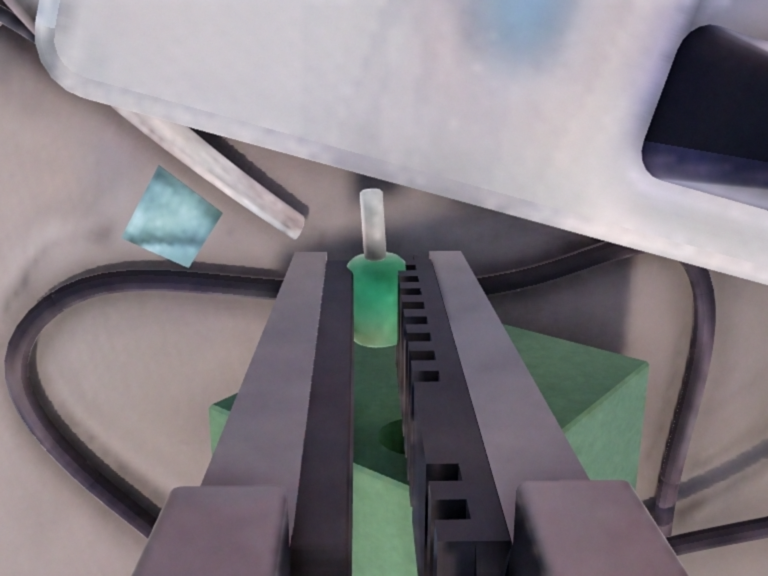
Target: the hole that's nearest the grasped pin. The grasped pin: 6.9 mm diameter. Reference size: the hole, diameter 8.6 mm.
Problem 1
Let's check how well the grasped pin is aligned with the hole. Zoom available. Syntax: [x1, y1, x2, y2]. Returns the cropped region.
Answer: [70, 90, 520, 540]
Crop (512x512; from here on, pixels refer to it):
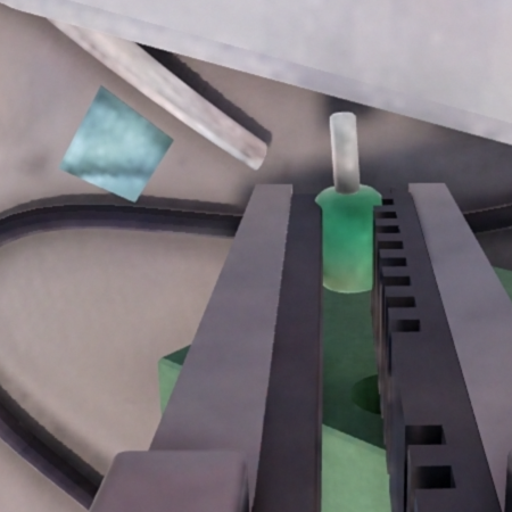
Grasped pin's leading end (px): (353, 281)
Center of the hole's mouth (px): (394, 393)
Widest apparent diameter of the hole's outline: 89 px
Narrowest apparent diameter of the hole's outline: 43 px
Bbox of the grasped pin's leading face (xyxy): [317, 268, 388, 295]
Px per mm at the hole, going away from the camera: 5.0
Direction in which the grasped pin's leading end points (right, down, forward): [0.06, 0.95, 0.32]
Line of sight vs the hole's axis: 62°
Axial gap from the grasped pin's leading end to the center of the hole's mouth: 9.9 mm
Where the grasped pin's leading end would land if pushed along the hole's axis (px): (353, 373)
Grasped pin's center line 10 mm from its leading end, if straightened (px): (353, 182)
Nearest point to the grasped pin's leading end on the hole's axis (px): (396, 298)
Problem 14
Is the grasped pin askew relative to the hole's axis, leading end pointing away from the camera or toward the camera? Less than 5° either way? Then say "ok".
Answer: ok
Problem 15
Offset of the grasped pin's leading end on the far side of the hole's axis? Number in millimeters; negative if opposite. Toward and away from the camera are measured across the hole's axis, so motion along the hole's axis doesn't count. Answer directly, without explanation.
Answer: 4.2
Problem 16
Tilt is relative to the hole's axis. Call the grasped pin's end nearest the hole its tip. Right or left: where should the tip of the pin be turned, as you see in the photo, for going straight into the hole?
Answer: left
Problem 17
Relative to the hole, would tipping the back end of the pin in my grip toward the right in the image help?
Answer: Yes
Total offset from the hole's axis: 5.9 mm
